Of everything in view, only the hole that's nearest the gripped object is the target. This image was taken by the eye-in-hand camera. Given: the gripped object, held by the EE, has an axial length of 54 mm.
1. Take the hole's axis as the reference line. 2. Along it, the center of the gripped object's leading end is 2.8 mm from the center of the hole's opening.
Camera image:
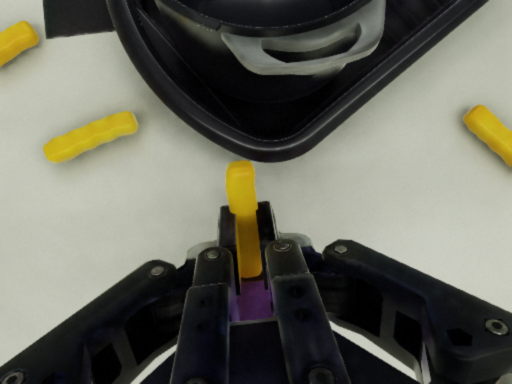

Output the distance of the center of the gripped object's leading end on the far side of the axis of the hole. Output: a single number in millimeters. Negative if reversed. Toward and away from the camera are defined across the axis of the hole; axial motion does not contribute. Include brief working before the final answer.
Leading end at (249, 272), hole at (253, 271)
Gap along the axis ≈ 2.8 mm
Pushed straight in, it lands at (250, 277)
Its miss has a component of 5.6 px nearer to the camera
Scale that way ≈ 1.29 px/mm
Offset = 5.6 / 1.29 = 4.3 mm
So: -4.3

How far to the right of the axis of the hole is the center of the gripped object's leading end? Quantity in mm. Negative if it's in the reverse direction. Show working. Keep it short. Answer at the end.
Leading end at (249, 272), hole at (253, 271)
Gap along the axis ≈ 2.8 mm
Pushed straight in, it lands at (250, 277)
Its miss has a component of 3.5 px to the left
Scale that way ≈ 2.14 px/mm
Offset = 3.5 / 2.14 = 1.6 mm
So: -1.6

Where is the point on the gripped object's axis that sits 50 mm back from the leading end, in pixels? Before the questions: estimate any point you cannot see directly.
(239, 172)

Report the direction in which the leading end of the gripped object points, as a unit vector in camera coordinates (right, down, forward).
[0.07, 0.91, 0.42]

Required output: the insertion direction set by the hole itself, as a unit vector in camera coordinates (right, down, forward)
[0.07, 0.91, 0.42]

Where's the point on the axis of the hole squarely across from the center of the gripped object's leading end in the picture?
(252, 266)

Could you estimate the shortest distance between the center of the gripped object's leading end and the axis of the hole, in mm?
4.7 mm
